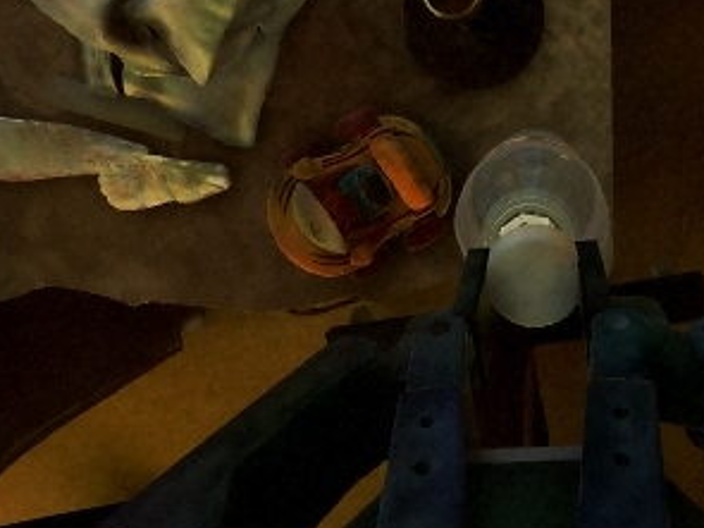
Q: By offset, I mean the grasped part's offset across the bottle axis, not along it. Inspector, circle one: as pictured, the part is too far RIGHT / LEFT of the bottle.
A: Right
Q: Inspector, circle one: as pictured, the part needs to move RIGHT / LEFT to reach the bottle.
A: Left
